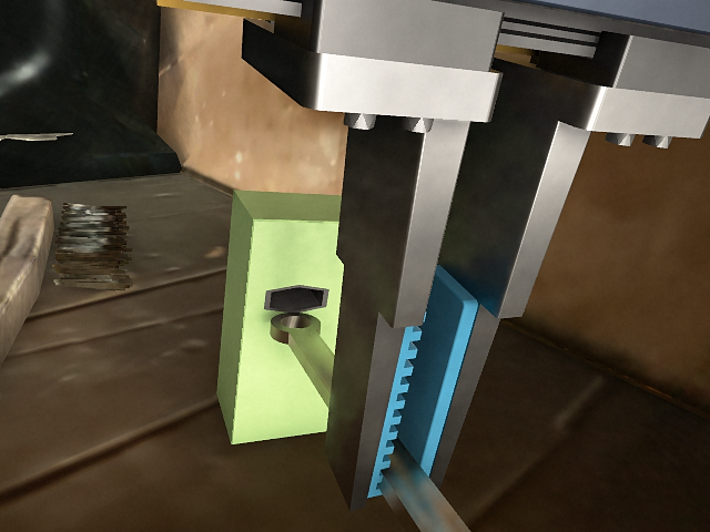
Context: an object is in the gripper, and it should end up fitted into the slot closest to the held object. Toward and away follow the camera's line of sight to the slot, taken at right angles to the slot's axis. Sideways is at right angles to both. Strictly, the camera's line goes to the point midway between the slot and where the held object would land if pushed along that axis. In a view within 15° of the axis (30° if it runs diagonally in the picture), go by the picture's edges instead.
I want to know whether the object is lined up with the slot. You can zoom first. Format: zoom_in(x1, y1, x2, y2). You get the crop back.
zoom_in(180, 240, 370, 430)
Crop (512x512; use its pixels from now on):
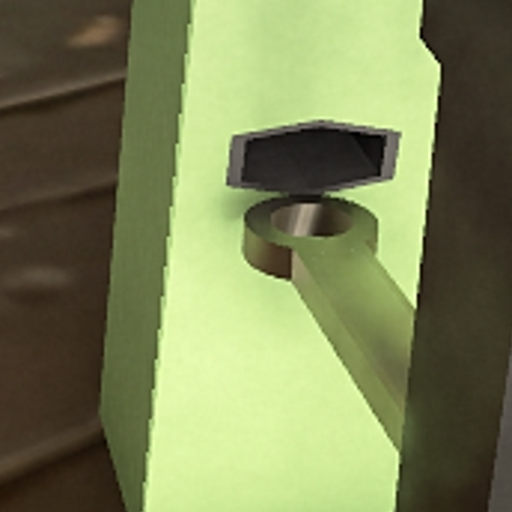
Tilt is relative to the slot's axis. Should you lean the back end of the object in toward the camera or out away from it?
away
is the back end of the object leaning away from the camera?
no
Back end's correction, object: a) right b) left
b
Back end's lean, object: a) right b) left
a
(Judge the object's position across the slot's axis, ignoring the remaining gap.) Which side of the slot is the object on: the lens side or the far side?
the far side
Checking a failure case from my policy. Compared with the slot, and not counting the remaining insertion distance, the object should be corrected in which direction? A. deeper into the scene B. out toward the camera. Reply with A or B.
B
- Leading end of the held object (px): [292, 210]
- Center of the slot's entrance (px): [315, 158]
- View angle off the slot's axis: 32.7°
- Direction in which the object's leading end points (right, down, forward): [-0.38, -0.32, 0.87]
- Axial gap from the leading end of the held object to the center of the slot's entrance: 3 mm
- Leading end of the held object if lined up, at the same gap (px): [321, 167]
